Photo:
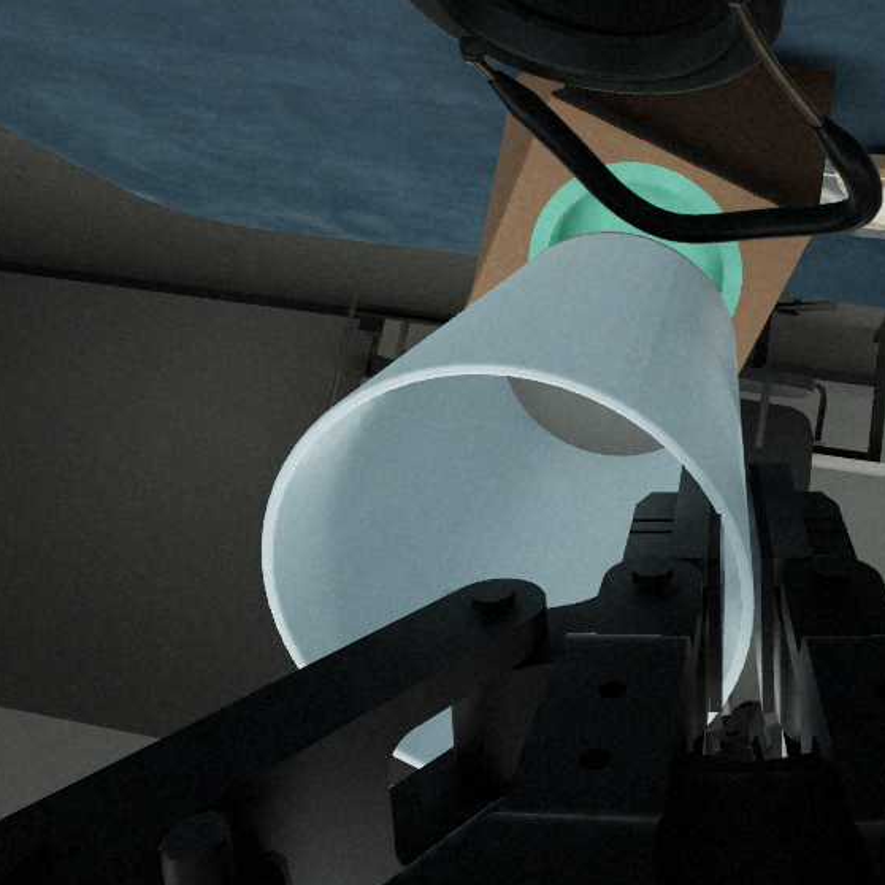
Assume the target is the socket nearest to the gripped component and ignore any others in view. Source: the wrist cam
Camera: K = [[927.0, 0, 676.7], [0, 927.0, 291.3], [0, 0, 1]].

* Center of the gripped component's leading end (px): (615, 348)
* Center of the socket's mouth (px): (633, 270)
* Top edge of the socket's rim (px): (632, 181)
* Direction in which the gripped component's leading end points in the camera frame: [0.10, -0.30, 0.95]
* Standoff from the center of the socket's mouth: 93 mm
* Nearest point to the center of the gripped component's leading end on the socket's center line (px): (561, 365)

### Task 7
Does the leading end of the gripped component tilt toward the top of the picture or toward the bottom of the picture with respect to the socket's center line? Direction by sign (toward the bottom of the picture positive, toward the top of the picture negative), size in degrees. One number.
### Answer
0

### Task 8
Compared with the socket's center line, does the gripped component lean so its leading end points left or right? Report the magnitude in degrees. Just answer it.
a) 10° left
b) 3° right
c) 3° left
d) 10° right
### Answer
c

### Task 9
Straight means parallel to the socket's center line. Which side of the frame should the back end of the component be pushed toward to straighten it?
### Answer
Left

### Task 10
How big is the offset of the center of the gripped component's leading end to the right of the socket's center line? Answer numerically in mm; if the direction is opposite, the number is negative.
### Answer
15

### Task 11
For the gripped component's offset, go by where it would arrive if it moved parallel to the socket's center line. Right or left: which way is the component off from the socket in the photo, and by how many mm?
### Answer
Right, 15 mm

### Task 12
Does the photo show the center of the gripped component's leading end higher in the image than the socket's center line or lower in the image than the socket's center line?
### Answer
Higher

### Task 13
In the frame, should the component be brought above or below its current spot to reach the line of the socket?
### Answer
Below
